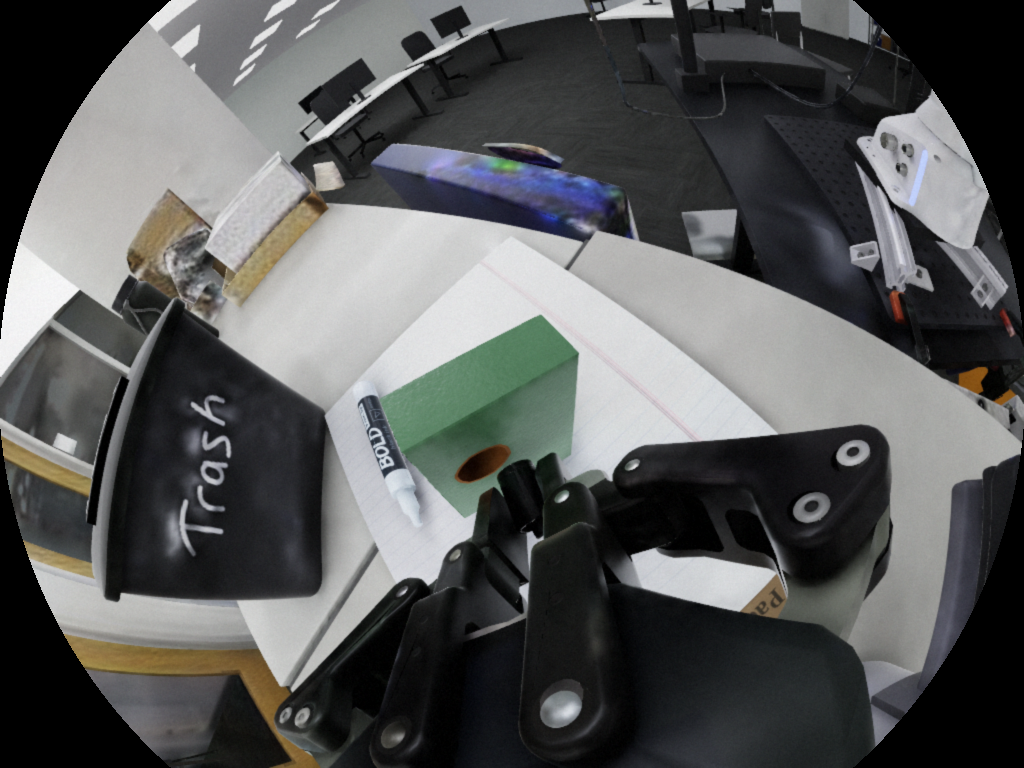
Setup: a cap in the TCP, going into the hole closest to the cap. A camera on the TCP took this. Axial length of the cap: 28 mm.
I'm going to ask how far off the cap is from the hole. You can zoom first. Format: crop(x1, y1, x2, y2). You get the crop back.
crop(430, 390, 580, 540)
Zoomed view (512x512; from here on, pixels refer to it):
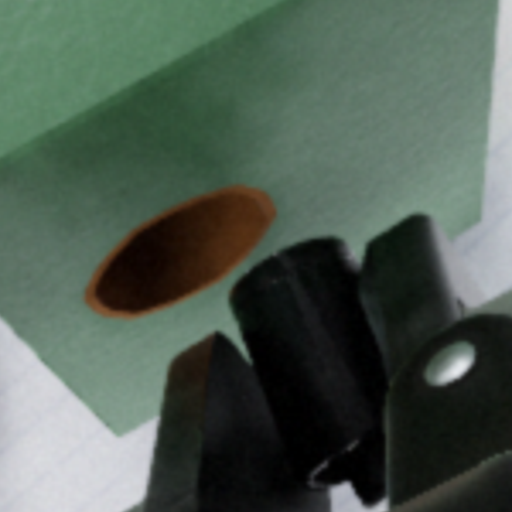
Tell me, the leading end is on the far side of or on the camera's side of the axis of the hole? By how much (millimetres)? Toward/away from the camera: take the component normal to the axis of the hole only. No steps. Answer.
0.1 mm to the camera's side
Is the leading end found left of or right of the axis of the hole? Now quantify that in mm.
9.0 mm right
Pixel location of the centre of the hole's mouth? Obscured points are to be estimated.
(182, 255)
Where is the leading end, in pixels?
(288, 273)
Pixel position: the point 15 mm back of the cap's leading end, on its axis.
(348, 387)
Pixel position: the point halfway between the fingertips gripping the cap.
(339, 350)
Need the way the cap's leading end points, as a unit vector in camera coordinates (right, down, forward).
[-0.42, -0.71, 0.56]
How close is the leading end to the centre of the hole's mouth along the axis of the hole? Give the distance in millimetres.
8.7 mm
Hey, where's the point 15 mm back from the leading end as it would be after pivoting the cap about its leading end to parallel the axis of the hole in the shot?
(360, 381)
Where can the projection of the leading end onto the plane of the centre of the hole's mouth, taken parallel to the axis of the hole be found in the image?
(249, 213)
